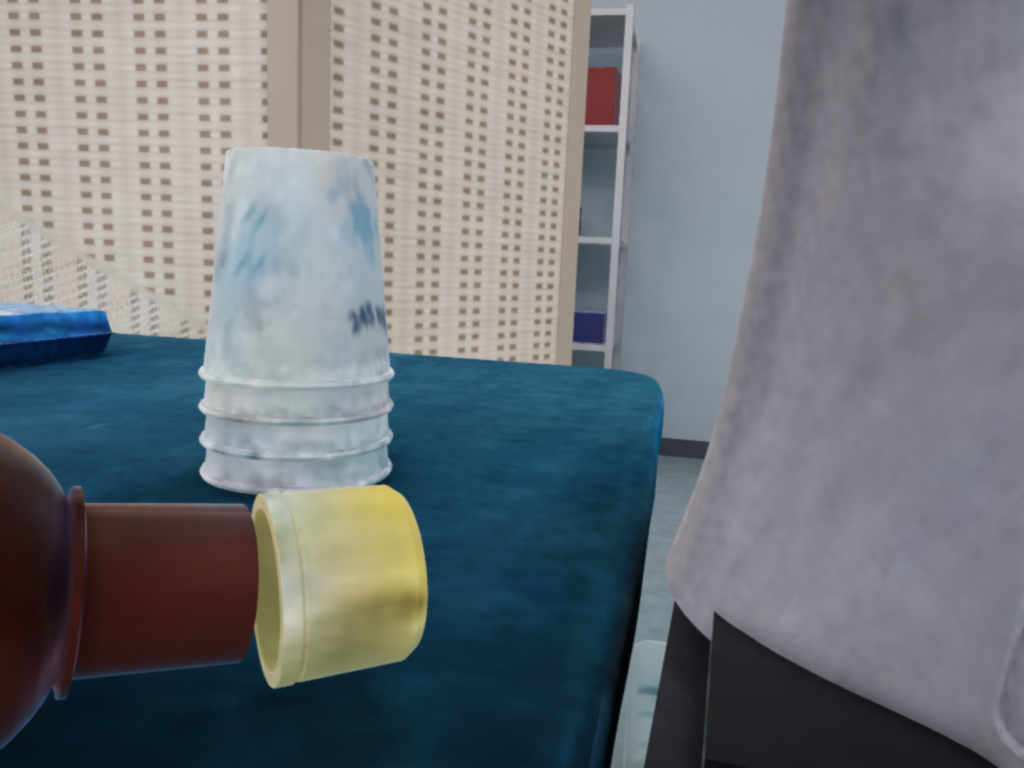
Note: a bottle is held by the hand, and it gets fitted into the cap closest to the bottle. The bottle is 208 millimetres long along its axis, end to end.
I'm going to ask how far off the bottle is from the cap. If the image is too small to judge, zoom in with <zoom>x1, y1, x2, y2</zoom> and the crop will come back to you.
<zoom>0, 388, 380, 768</zoom>
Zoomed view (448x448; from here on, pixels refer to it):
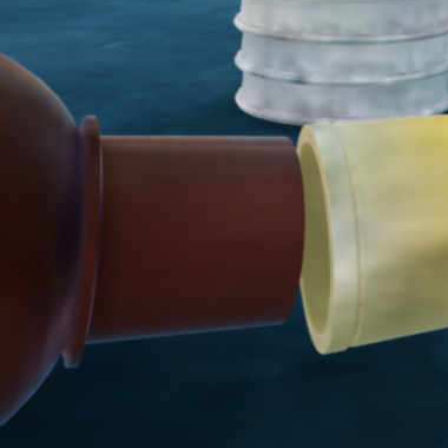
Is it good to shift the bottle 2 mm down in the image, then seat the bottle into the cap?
Not yet. Tilt the bottle's rear end 5° down in the image and 7° away from the camera, pivoting on its leading end. Then make that move, and push it straight in.
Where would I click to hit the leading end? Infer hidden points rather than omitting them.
(281, 228)
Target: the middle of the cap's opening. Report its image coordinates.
(311, 236)
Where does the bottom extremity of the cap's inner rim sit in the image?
(319, 335)
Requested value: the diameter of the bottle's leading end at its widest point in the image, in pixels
187
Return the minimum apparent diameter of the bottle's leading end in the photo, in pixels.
48
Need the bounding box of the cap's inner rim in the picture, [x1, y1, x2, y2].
[296, 143, 330, 334]
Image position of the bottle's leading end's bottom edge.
(280, 324)
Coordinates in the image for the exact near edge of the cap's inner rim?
(328, 235)
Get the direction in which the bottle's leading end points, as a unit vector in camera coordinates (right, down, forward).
[0.84, 0.08, 0.54]
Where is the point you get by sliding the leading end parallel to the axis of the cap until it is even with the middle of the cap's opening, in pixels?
(311, 224)
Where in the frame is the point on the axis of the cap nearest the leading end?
(281, 241)
